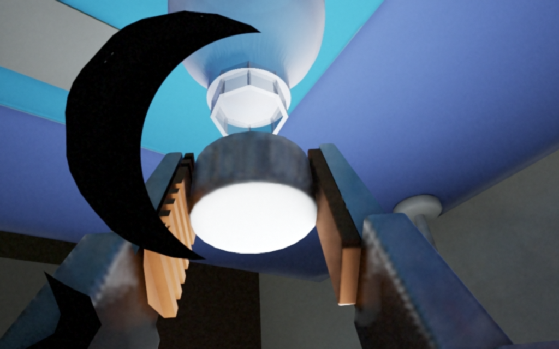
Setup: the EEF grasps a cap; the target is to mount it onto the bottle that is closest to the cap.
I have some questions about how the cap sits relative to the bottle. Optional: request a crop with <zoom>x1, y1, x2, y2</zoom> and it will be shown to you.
<zoom>120, 0, 410, 290</zoom>
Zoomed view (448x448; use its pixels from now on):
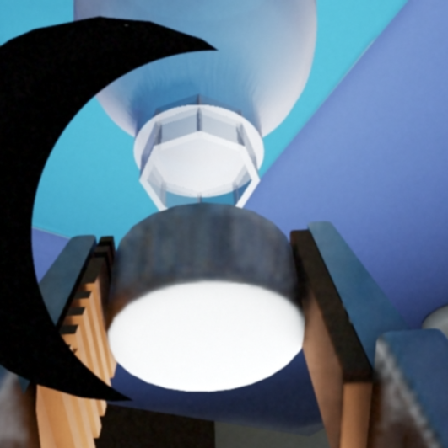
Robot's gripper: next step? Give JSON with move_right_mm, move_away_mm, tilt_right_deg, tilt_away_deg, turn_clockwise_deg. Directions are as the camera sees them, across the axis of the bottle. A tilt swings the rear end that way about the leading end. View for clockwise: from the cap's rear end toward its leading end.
{"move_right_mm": -0.5, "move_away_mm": 5.2, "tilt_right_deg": 0, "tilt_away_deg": 3, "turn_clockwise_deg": 0}
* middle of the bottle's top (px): (200, 180)
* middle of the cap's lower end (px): (205, 265)
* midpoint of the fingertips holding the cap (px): (205, 271)
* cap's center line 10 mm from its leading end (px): (206, 312)
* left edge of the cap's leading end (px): (114, 267)
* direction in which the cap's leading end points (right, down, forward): [-0.08, -0.75, 0.65]
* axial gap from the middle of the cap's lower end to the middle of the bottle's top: 26.3 mm
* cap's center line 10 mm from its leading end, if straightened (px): (206, 315)
